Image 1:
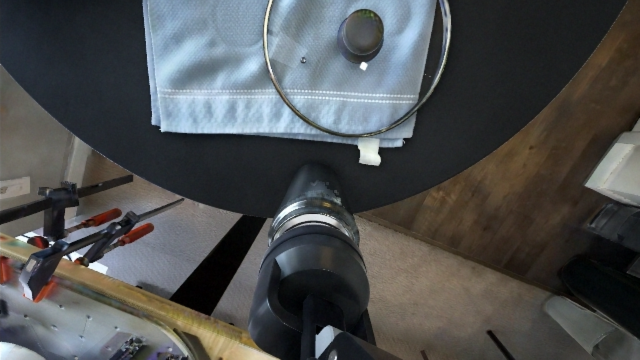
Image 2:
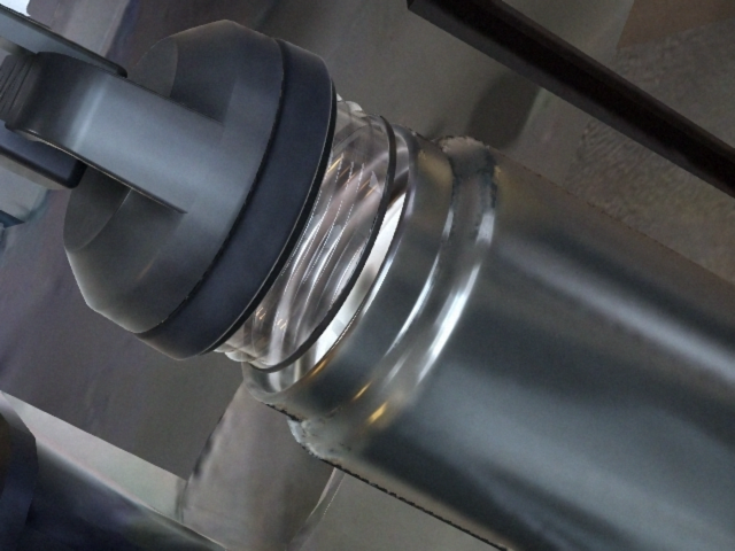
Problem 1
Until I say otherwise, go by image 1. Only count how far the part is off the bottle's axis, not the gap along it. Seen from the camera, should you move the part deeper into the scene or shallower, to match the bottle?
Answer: Shallower

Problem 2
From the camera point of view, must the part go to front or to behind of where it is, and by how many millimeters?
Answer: To front, 3.3 mm

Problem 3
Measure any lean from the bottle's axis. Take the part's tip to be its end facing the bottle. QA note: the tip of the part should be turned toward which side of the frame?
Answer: Right
